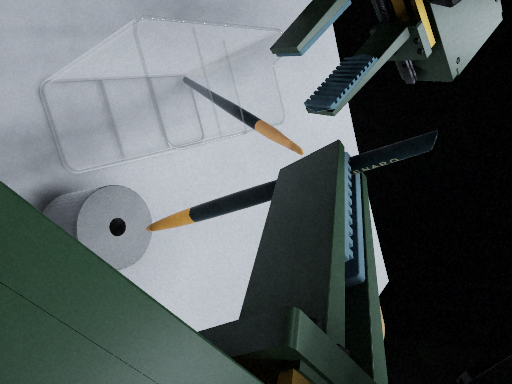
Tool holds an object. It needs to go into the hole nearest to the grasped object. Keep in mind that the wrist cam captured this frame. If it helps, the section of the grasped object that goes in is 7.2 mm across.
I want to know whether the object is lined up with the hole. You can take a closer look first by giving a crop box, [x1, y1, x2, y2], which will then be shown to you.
[90, 160, 200, 270]
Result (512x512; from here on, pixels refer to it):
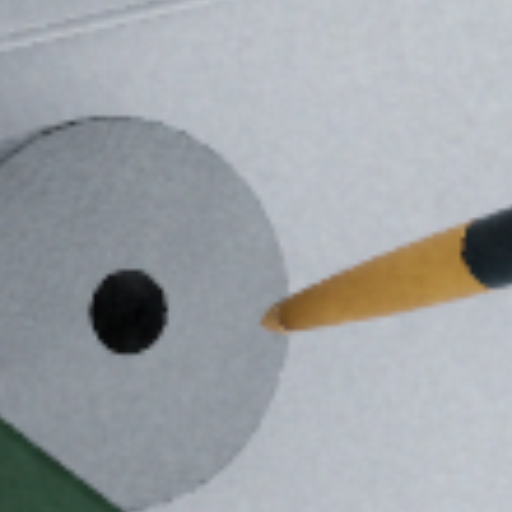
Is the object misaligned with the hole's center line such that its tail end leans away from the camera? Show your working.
Leading end at x=259, y=324
30 mm back along its center line: x=418, y=275
If it were straight, that would be at x=434, y=313
The difference has a component of 11.9 px towards the camera
At about 7.46 px/mm, that's 11.9 / 7.46 = 1.6 mm
Its tail end leans asin(1.6 / 30) = 3° that way, so its leading end points away from the camera
Final answer: No
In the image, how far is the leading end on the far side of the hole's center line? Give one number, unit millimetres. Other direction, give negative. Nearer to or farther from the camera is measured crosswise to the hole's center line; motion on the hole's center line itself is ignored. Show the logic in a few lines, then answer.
Leading end at x=259, y=324, hole at x=129, y=312
Gap along the axis ≈ 17.6 mm
Pushed straight in, it lands at x=170, y=330
Its miss has a component of 40.7 px away from the camera
Scale that way ≈ 7.5 px/mm
Offset = 40.7 / 7.5 = 5.4 mm
Final answer: +5.4
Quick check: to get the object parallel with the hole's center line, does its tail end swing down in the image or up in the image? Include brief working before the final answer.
Leading end at x=259, y=324
30 mm back along its center line: x=418, y=275
If it were straight, that would be at x=434, y=313
The difference has a component of 38.3 px up in the image
At about 9.66 px/mm, that's 38.3 / 9.66 = 4.0 mm
Its tail end leans asin(4.0 / 30) = 8° that way, so its leading end points down in the image
Final answer: Down
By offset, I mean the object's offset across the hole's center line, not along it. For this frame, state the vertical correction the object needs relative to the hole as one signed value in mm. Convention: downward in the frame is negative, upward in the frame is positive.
+2.5 mm
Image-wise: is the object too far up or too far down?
Too far down
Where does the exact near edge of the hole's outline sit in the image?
x=89, y=314
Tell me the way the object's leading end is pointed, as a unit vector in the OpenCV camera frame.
[-0.73, 0.23, 0.64]
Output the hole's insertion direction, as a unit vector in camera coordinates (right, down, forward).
[-0.78, 0.10, 0.62]
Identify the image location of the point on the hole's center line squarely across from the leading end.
x=217, y=305
